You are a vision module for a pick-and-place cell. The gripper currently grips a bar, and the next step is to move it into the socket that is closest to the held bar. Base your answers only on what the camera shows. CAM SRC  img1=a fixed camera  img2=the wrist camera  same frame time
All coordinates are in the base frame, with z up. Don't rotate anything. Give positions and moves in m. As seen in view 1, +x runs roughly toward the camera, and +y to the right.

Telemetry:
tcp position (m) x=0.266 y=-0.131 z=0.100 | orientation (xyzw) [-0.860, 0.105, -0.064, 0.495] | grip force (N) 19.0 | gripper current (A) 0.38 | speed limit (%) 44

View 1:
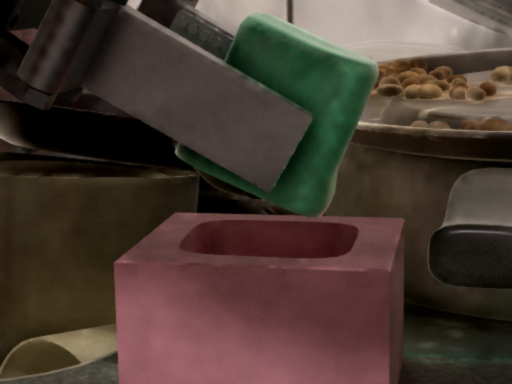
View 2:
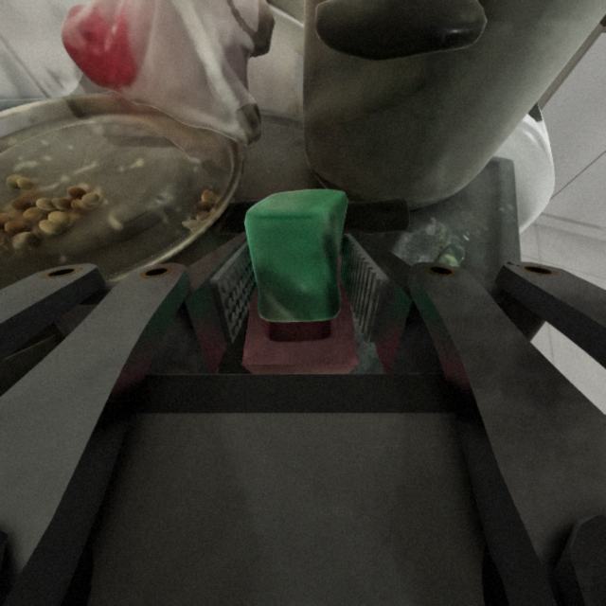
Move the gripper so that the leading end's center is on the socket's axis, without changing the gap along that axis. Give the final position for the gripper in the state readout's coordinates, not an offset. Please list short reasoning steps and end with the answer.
Now at x=0.266 y=-0.131 z=0.100
Move by x=0.001 y=0.004 z=0.000
x: 0.266 + 0.001 = 0.267
y: -0.131 + 0.004 = -0.127
z: 0.100 + 0.000 = 0.100
Final answer: x=0.267 y=-0.127 z=0.100
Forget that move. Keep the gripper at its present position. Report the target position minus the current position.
x=0.000 y=0.000 z=0.000
